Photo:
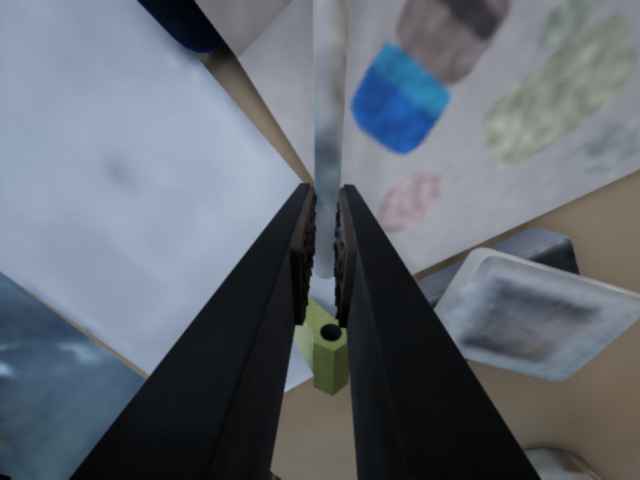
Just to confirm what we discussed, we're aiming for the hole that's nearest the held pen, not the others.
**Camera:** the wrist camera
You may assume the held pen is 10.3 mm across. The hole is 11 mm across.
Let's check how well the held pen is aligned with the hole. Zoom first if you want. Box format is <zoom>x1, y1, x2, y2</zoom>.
<zoom>230, 190, 400, 360</zoom>
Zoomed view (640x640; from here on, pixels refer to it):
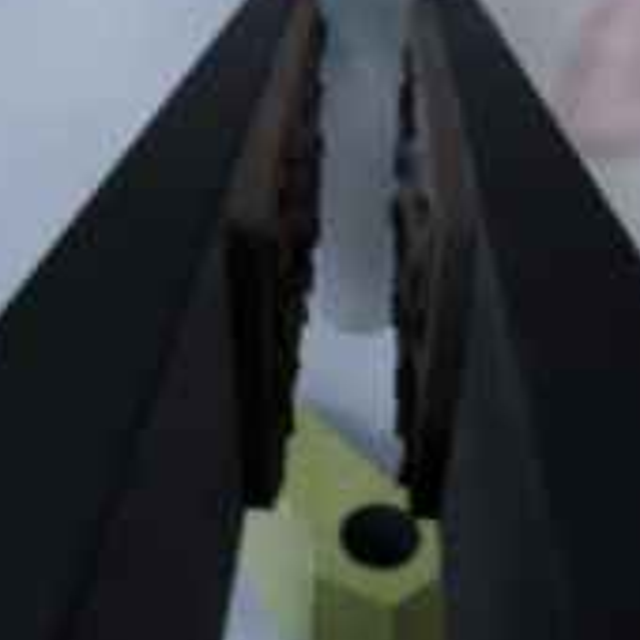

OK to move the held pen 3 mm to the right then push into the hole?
Yes. It's already straight, so go ahead.

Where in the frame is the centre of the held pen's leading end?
(359, 320)

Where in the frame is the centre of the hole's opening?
(380, 534)

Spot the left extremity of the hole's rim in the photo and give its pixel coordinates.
(341, 533)

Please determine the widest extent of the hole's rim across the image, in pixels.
77 px

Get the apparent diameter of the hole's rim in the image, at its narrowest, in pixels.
62 px

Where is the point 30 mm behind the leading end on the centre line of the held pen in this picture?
(365, 83)

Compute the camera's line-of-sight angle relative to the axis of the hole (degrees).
43 deg

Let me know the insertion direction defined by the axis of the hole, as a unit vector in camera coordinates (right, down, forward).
[0.00, 0.93, 0.37]

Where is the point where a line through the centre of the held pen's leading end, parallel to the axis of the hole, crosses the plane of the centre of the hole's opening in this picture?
(356, 533)
